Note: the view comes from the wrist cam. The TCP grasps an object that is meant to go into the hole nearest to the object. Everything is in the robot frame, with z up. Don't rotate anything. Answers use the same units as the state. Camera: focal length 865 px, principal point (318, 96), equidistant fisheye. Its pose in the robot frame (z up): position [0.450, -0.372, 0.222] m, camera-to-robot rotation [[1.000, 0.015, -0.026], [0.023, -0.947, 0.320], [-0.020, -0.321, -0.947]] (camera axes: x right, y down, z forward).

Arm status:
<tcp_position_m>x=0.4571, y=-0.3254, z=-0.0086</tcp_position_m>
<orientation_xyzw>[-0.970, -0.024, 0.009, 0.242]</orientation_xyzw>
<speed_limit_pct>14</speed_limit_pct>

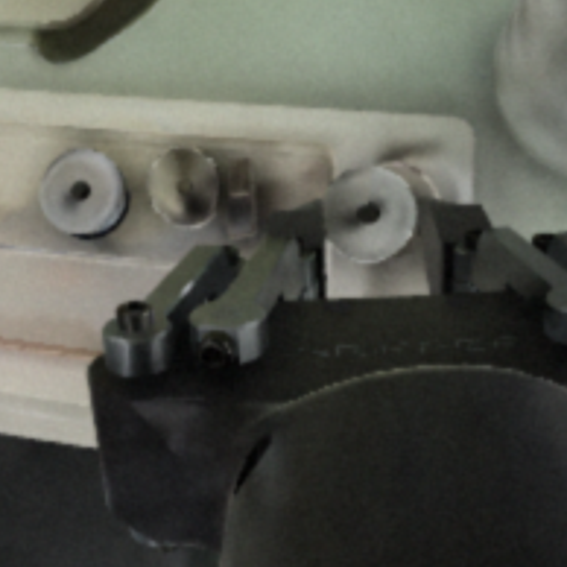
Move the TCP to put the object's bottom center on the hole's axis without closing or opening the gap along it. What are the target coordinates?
x=0.4644, y=-0.3227, z=-0.0086
